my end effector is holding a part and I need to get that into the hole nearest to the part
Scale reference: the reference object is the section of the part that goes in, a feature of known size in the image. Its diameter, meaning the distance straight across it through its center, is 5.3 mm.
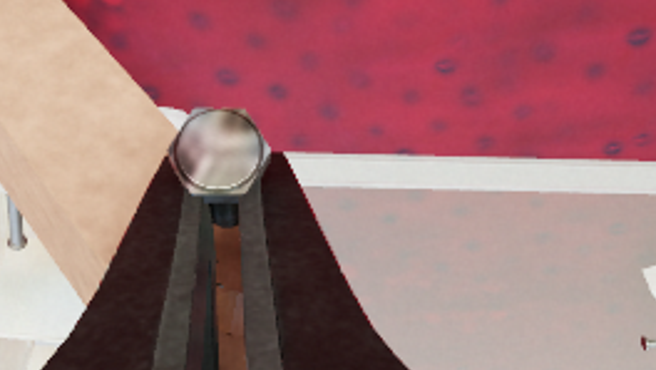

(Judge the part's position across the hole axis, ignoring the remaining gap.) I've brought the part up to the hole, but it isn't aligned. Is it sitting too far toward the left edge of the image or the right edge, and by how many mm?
The left edge, 3 mm

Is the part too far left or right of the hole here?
left

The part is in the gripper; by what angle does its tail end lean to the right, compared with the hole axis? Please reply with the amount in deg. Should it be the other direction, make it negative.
-5

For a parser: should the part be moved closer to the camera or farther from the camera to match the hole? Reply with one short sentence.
It should be moved closer to the camera.

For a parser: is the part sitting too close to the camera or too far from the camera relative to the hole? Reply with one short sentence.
It is too far from the camera.

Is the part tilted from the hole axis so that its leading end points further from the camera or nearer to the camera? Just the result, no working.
further

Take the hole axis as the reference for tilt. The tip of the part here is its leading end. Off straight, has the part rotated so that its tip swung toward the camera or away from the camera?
Away from the camera
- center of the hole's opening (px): (233, 313)
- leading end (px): (227, 210)
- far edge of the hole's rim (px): (237, 291)
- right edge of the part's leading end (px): (247, 214)
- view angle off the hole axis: 27 degrees
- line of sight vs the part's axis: 19 degrees
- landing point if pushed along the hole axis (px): (217, 270)
